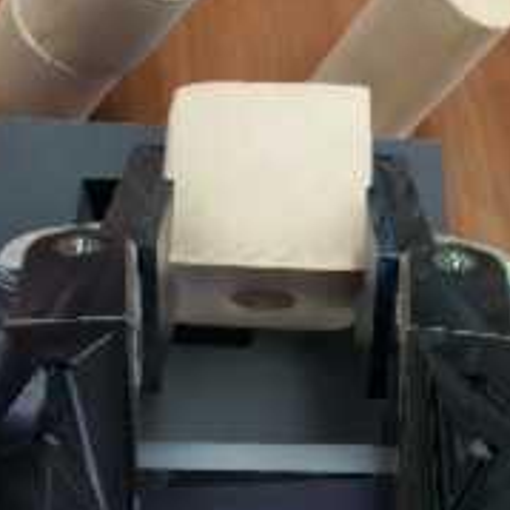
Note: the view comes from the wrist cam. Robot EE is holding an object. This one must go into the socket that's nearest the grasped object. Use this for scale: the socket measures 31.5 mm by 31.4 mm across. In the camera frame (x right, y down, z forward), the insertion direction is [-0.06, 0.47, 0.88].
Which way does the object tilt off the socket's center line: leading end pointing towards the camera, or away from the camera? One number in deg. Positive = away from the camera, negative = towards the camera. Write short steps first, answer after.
If it were straight, the object would be seen about 28° from end-on
It's seen about 21° from end-on
Its back end leans 28 - 21 = 7° towards the camera, so its leading end points away from the camera
Answer: 7
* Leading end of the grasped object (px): x=264, y=245
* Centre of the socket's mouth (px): x=163, y=257
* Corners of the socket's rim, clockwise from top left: x=82, y=174, x=260, y=183, x=251, y=348, x=56, y=339
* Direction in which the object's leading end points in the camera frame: [-0.06, 0.36, 0.93]
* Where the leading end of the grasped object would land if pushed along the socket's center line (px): x=264, y=253
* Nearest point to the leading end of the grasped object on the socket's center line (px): x=162, y=249
